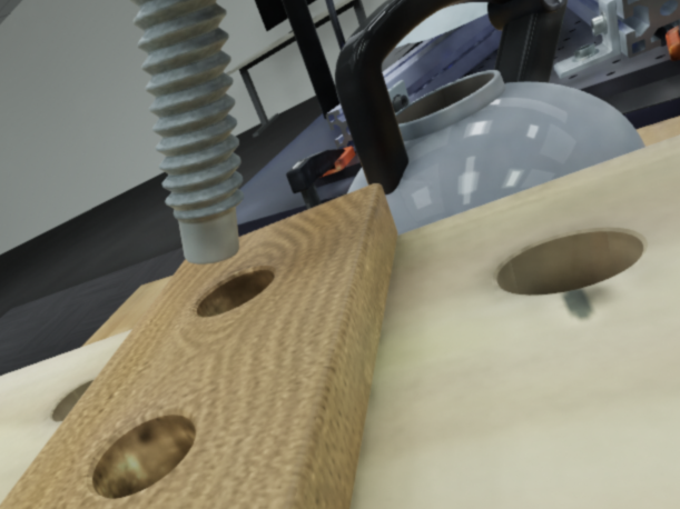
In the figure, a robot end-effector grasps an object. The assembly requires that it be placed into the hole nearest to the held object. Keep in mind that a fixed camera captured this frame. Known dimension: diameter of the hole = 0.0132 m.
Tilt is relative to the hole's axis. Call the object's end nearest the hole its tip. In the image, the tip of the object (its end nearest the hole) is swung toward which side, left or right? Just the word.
left
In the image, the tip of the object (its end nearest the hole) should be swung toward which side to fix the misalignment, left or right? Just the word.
right
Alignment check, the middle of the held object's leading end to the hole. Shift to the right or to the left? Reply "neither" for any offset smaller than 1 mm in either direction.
neither
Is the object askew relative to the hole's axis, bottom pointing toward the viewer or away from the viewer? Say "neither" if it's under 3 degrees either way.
Away
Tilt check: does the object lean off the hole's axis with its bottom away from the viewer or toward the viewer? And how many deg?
5.7 degrees away
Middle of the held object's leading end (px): (212, 254)
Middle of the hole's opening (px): (233, 290)
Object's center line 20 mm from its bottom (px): (192, 110)
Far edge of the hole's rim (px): (226, 279)
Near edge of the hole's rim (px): (240, 304)
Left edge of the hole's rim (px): (195, 311)
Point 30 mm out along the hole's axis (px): (137, 102)
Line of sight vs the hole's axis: 70.3 degrees
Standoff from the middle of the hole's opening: 6.7 mm
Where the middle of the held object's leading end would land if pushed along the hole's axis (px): (230, 291)
